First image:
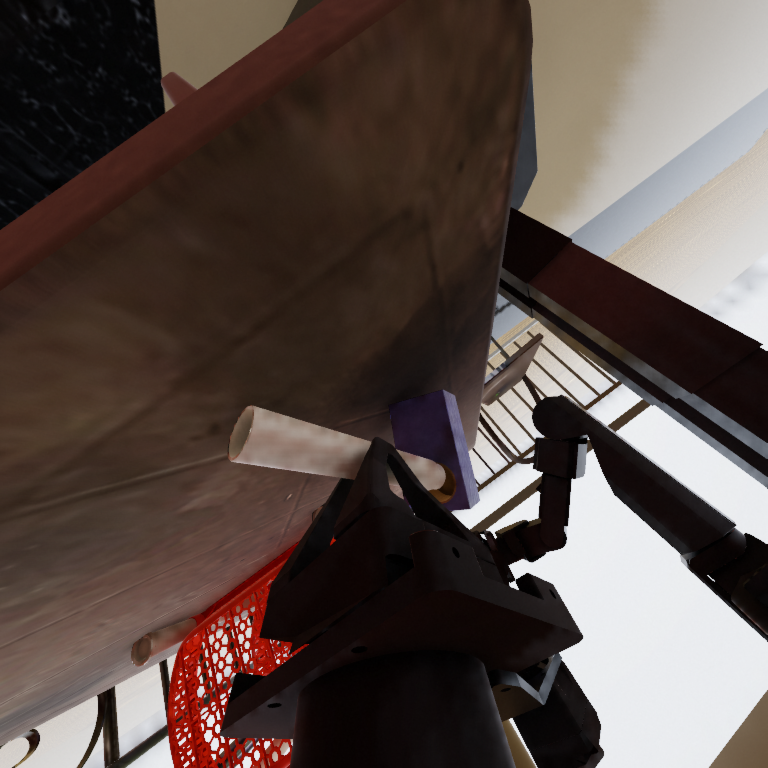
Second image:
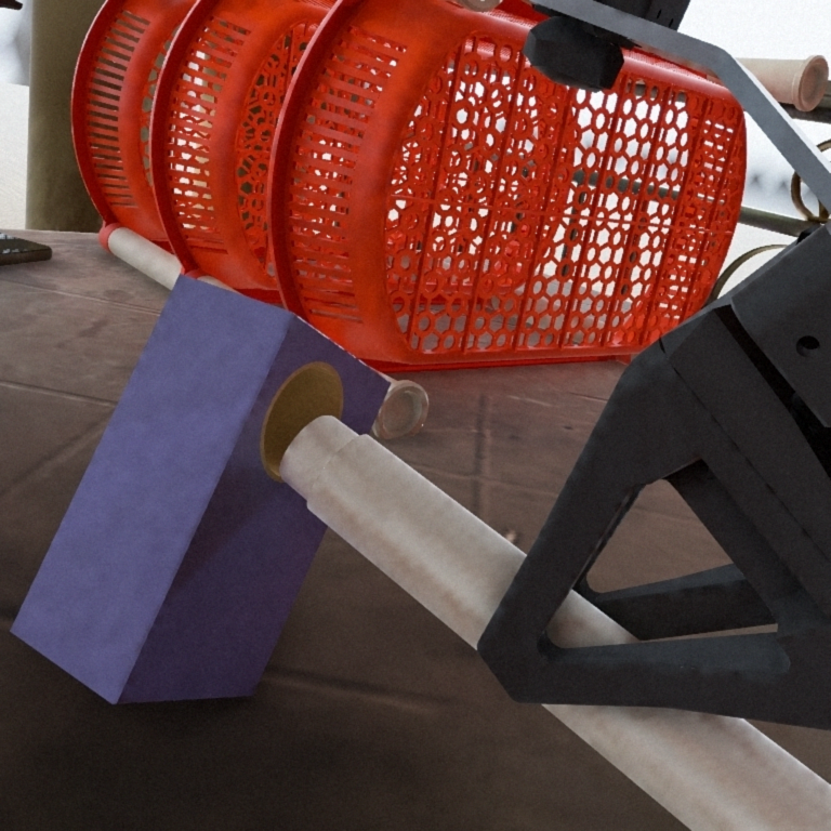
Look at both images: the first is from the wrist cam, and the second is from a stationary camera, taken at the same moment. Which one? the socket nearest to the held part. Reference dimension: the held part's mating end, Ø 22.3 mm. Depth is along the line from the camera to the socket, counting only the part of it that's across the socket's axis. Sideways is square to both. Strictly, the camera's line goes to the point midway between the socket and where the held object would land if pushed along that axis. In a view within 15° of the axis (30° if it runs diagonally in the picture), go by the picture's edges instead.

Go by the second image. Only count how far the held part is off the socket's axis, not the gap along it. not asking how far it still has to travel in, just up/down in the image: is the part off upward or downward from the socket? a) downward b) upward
a

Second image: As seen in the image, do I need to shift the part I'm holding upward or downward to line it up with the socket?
upward

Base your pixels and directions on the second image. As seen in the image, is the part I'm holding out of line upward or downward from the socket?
downward

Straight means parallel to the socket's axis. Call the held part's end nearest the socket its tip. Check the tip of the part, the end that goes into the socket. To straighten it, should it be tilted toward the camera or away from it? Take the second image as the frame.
Away from it

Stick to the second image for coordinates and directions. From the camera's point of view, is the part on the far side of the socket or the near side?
The near side

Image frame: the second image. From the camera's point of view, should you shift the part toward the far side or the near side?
The far side

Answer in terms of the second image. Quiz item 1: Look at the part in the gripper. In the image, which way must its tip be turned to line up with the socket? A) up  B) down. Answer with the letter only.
B

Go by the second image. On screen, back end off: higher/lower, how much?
Lower, 14°
